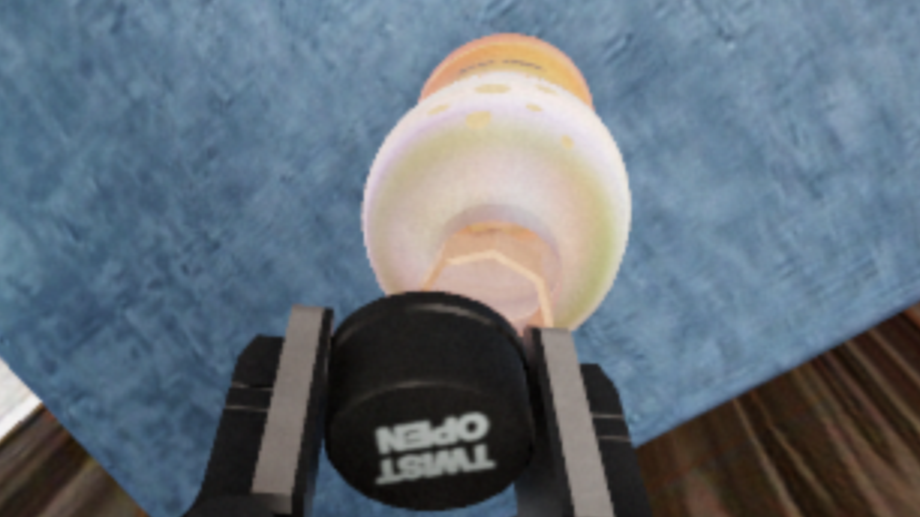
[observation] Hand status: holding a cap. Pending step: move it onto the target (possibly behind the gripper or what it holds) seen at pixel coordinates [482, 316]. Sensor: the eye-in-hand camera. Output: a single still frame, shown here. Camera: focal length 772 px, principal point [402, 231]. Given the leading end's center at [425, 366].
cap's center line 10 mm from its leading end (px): [426, 414]
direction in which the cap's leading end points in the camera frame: [0.02, -0.60, 0.80]
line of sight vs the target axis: 25 degrees
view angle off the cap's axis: 46 degrees
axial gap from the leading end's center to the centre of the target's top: 25.2 mm
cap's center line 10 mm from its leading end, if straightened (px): [417, 397]
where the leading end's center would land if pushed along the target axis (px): [442, 304]
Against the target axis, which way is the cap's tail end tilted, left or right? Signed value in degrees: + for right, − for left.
+10
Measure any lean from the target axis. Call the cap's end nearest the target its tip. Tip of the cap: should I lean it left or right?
Right.
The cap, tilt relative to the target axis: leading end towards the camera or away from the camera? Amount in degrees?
17 degrees towards
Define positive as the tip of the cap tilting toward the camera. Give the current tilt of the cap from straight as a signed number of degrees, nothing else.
17
